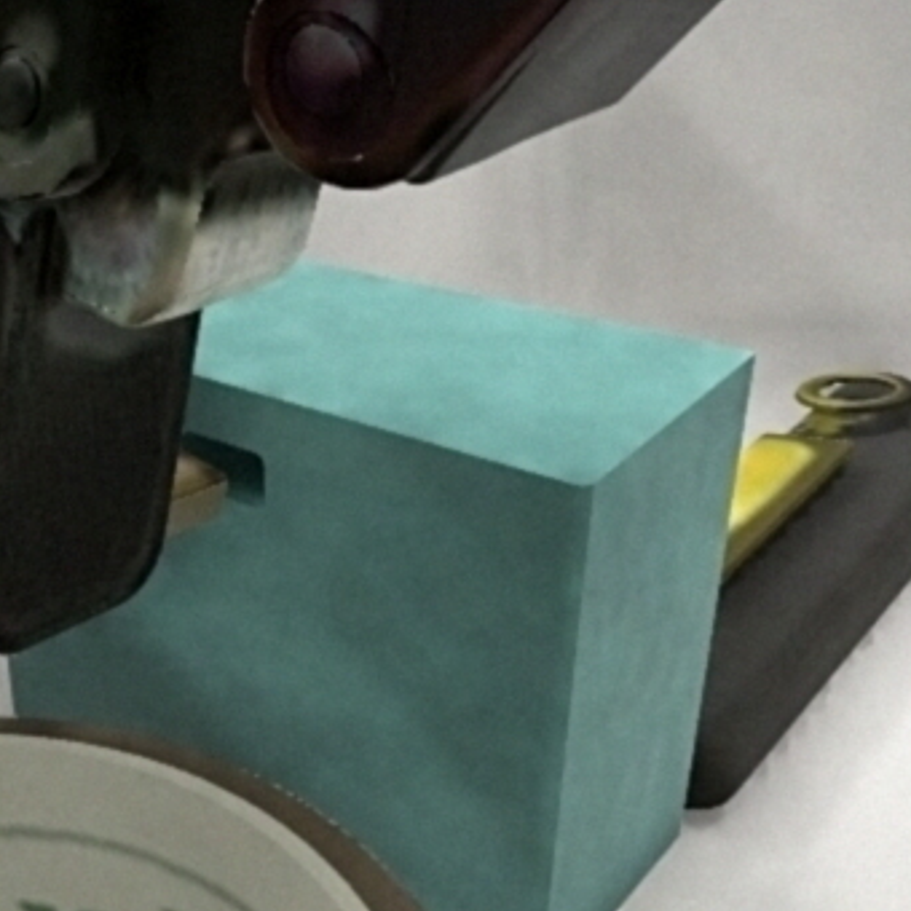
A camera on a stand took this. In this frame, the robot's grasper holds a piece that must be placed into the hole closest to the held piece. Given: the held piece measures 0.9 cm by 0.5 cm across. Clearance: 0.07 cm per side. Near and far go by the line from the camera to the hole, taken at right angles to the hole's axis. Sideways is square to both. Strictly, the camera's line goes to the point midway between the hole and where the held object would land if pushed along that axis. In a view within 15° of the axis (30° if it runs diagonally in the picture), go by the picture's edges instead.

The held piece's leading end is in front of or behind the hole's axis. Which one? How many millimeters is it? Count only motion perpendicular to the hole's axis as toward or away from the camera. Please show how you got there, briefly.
Leading end at (190, 477), hole at (222, 469)
Gap along the axis ≈ 5.5 mm
Pushed straight in, it lands at (225, 456)
Its miss has a component of 9.2 px toward the viewer
Scale that way ≈ 6.94 px/mm
Offset = 9.2 / 6.94 = 1.3 mm
Answer: 1.3 mm in front
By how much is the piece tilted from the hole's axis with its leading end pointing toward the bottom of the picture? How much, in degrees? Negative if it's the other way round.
7
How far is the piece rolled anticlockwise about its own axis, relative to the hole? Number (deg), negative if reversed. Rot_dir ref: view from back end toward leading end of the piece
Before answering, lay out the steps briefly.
Across its leading end, its midline runs from (185, 499) to (196, 455)
Matched to the hole, that would run from (188, 500) to (192, 453)
So it's rolled about 11° clockwise
Answer: -11
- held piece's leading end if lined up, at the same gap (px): (188, 490)
